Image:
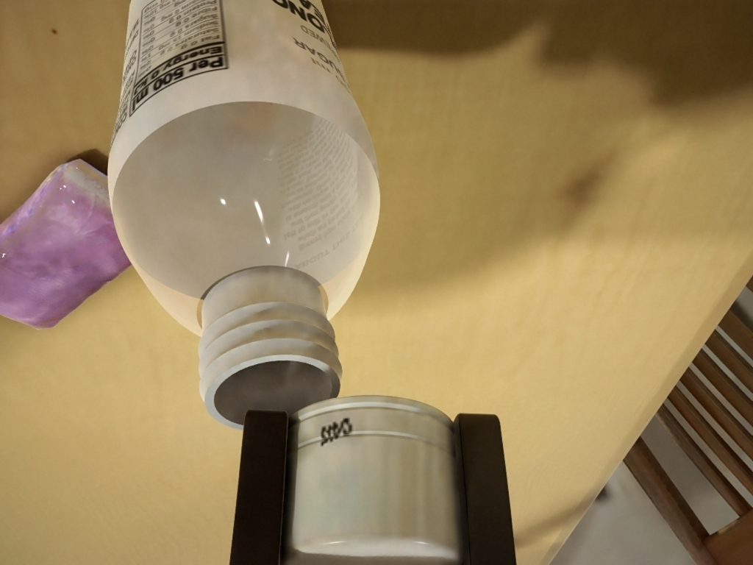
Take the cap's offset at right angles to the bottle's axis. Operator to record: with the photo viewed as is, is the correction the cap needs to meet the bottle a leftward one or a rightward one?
Leftward
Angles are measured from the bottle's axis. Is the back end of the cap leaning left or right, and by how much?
Left, 11°
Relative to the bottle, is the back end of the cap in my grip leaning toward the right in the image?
No
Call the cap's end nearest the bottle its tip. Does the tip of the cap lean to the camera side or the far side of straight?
It leans to the camera side, by 5°.
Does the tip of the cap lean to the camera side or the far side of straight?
It leans to the camera side, by 5°.
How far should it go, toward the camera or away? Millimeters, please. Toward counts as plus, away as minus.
+5 mm
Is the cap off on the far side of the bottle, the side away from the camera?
Yes
